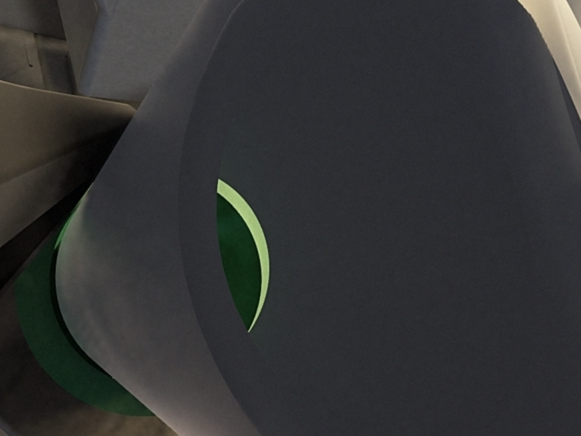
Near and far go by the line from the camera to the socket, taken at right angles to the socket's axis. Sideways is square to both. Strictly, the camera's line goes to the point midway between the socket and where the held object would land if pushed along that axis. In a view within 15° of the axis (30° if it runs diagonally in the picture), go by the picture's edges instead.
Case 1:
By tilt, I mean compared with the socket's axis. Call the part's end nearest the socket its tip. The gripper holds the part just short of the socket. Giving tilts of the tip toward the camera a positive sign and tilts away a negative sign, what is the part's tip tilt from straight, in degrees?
-5.0°

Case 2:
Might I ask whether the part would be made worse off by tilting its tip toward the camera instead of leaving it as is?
No

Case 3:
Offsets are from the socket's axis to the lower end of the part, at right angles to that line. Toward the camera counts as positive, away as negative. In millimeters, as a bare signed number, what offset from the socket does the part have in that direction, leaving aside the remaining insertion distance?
0.9

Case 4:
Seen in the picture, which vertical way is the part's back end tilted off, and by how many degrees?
Down, 6.0°

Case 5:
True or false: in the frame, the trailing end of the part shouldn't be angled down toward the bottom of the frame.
True
